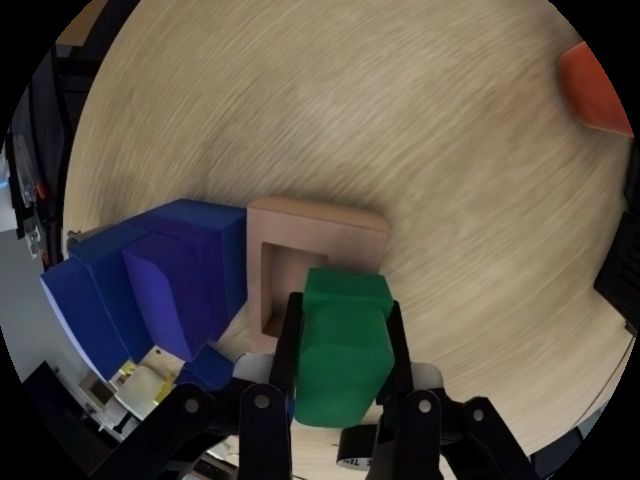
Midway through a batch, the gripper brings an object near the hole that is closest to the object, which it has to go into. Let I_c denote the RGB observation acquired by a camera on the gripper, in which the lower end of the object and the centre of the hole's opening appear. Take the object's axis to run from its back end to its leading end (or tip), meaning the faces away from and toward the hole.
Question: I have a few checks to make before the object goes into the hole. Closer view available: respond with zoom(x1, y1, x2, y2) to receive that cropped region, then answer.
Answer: zoom(230, 140, 530, 440)
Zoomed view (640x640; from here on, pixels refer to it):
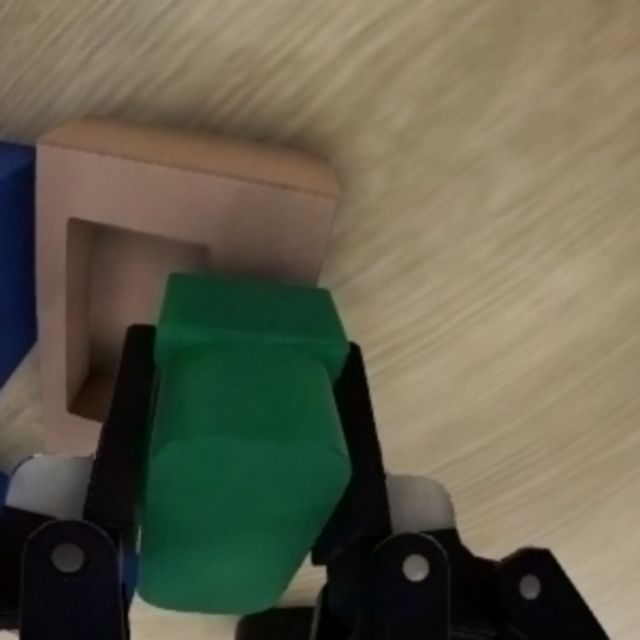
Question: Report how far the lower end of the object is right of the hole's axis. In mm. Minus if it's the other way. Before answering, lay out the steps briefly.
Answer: Leading end at (227, 400), hole at (126, 344)
Gap along the axis ≈ 13.7 mm
Pushed straight in, it lands at (233, 362)
Its miss has a component of 108.2 px right
Scale that way ≈ 4.06 px/mm
Offset = 108.2 / 4.06 = 26.7 mm
Final answer: 26.7
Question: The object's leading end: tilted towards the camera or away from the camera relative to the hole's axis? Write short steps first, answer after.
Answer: Leading end at (227, 400)
30 mm back along its center line: (227, 512)
If it were straight, that would be at (206, 511)
The difference has a component of 3.6 px towards the camera
At about 3.12 px/mm, that's 3.6 / 3.12 = 1.2 mm
Its back end leans asin(1.2 / 30) = 2° that way, so its leading end points away from the camera
Final answer: Away
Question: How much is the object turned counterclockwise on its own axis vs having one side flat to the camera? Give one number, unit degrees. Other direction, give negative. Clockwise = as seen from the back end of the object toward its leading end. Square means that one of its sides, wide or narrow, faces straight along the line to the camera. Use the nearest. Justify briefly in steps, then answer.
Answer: Across its leading end, its midline runs from (155, 392) to (296, 406)
Square to the camera, that would run from (156, 400) to (298, 398)
So it's rolled about 9° clockwise
Final answer: -9
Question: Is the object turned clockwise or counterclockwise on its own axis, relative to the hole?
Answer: Counterclockwise
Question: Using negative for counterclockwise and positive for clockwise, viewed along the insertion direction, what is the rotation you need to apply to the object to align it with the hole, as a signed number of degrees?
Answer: +2°
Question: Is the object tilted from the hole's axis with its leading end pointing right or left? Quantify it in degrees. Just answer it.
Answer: 7 deg left
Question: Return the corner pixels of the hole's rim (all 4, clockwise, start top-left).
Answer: (67, 215), (210, 245), (175, 441), (66, 412)
